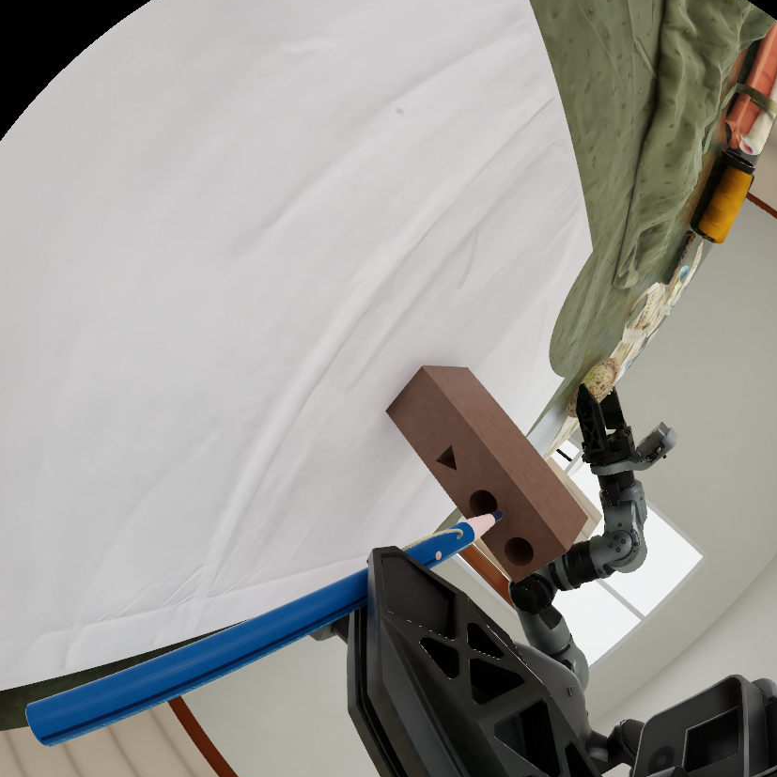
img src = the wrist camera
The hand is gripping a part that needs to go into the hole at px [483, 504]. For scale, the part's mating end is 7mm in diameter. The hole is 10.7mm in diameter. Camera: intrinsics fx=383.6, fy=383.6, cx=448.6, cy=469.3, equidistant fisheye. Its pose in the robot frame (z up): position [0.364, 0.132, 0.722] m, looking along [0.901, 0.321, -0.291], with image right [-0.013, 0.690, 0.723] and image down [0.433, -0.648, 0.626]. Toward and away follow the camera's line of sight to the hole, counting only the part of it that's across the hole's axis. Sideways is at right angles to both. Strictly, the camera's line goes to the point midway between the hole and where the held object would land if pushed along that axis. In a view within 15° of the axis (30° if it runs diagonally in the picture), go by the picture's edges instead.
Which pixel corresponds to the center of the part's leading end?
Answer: (501, 513)

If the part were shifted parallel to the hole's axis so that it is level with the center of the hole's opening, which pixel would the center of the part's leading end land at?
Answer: (503, 512)

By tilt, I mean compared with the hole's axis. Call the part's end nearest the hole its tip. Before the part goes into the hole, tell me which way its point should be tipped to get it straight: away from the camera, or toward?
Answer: Away

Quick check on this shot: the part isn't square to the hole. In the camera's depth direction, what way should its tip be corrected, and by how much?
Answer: Away from the camera, 4°

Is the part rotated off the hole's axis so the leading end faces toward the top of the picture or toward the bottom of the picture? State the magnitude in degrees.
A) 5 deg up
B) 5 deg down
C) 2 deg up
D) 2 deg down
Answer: B

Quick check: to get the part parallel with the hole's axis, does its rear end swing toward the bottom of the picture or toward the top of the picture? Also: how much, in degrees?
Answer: down, 5 deg

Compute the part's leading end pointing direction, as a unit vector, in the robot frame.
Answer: [0.61, 0.78, 0.10]

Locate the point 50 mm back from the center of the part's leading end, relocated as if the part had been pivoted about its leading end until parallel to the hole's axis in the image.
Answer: (412, 579)

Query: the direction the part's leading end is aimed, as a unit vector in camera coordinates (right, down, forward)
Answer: [0.60, -0.18, 0.78]

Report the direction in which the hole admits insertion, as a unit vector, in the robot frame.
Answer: [0.66, 0.76, 0.00]

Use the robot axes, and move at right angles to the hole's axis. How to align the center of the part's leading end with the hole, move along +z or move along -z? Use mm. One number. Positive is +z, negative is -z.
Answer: -7.0

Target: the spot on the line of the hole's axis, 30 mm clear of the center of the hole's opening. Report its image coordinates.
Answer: (435, 535)

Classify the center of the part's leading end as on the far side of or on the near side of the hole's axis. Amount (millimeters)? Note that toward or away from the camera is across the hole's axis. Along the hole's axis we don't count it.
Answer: near side, 4.9 mm

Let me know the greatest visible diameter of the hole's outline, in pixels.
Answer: 31 px

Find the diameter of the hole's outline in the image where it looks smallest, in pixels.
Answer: 27 px

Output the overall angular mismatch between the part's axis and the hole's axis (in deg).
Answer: 6 deg
